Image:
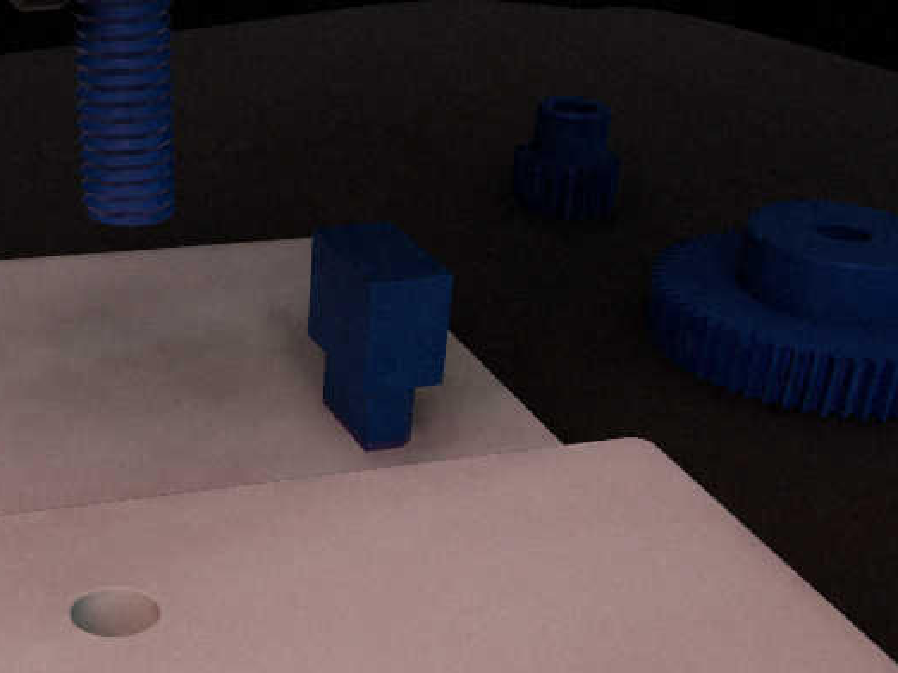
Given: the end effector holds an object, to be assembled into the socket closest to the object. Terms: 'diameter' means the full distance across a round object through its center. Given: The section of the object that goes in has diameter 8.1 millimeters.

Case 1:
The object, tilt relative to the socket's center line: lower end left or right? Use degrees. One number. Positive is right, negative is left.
1

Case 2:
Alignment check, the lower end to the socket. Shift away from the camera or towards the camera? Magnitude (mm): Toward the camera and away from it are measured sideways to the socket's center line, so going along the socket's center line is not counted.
1.1 mm away

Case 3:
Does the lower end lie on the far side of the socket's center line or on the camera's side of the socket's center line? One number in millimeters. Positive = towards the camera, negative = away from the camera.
1.1

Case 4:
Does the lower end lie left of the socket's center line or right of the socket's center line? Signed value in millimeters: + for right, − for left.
2.3

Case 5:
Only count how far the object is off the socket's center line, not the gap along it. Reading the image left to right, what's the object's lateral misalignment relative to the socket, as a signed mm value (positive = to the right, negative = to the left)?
+2.3 mm
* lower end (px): (129, 209)
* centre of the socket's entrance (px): (115, 611)
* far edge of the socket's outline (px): (114, 587)
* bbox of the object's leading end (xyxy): [83, 193, 176, 226]
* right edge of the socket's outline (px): (159, 610)
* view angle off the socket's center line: 57°
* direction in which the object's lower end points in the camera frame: [-0.04, 0.81, 0.58]
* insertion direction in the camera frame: [-0.06, 0.82, 0.57]
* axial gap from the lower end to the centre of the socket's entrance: 42.4 mm
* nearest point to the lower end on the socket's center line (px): (103, 204)
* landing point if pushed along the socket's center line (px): (137, 616)
